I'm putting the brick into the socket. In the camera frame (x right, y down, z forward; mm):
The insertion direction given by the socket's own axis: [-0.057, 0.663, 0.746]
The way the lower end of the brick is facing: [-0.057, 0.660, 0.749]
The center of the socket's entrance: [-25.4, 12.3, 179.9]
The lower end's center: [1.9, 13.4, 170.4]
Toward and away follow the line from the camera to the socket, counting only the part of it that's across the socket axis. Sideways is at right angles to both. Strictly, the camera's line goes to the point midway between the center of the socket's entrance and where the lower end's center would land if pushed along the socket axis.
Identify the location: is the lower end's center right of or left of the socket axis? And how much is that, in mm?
right, 26.7 mm

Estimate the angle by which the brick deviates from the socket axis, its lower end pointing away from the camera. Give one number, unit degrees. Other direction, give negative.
0

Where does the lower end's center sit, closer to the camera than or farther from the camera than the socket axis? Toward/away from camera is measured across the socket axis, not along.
closer
